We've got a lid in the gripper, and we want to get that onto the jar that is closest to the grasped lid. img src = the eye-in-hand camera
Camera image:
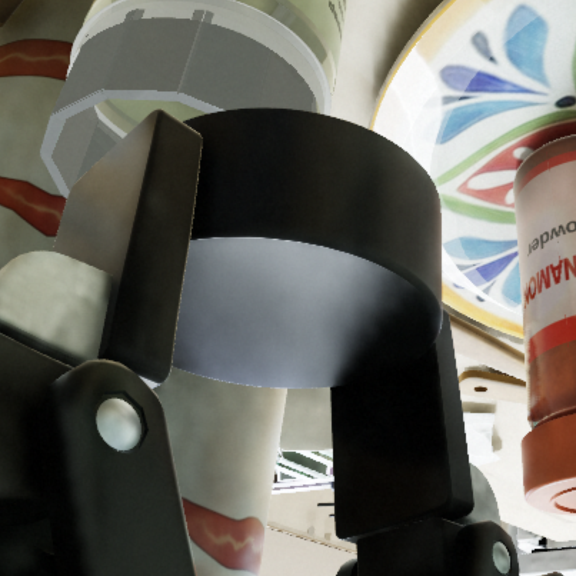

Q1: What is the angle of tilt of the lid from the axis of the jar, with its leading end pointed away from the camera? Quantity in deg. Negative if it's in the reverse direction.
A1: 1

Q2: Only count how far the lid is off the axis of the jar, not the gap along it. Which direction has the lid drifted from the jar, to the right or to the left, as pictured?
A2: It has drifted to the right.

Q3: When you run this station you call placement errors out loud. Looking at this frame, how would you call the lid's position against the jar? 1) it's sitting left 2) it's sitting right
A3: 2

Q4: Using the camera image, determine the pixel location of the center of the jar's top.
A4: (170, 184)

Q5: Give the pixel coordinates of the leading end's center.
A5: (278, 213)

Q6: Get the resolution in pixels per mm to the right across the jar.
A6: 6.2

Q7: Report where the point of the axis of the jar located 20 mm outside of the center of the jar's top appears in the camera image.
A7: (139, 294)

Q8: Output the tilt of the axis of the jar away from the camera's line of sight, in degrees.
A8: 56°

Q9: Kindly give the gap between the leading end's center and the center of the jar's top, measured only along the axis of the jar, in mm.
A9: 2 mm

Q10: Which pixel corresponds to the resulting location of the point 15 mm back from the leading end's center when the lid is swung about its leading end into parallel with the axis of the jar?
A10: (262, 297)

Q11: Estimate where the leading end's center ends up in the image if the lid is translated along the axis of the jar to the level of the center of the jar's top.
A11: (280, 202)

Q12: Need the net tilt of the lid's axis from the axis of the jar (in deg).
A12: 4°
